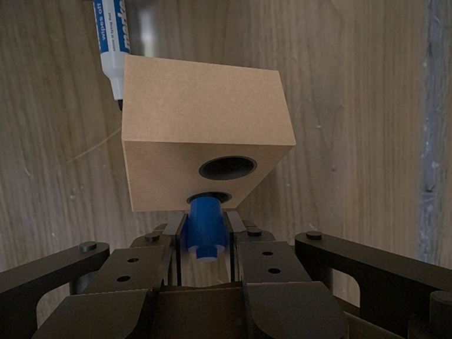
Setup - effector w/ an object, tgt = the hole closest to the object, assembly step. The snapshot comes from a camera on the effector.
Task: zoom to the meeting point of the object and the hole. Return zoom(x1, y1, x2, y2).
zoom(150, 170, 250, 270)
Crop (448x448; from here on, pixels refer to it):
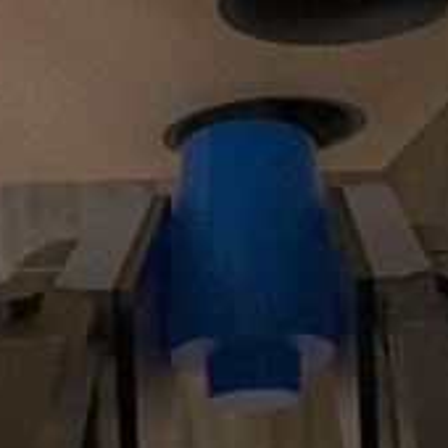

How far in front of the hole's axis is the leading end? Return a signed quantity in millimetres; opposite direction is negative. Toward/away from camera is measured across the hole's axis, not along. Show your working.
Leading end at (248, 147), hole at (265, 131)
Gap along the axis ≈ 2.7 mm
Pushed straight in, it lands at (246, 124)
Its miss has a component of 8.3 px toward the viewer
Scale that way ≈ 2.7 px/mm
Offset = 8.3 / 2.7 = 3.1 mm
Answer: 3.1

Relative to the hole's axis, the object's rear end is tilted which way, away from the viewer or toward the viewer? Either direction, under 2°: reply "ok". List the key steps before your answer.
Leading end at (248, 147)
20 mm back along its center line: (252, 321)
If it were straight, that would be at (263, 325)
The difference has a component of 4.0 px toward the viewer
At about 1.6 px/mm, that's 4.0 / 1.6 = 2.5 mm
Its rear end leans asin(2.5 / 20) = 7° that way, so its leading end points away from the viewer
Answer: Toward

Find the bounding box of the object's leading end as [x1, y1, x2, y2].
[180, 117, 316, 174]

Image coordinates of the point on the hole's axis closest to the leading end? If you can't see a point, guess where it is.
(267, 153)
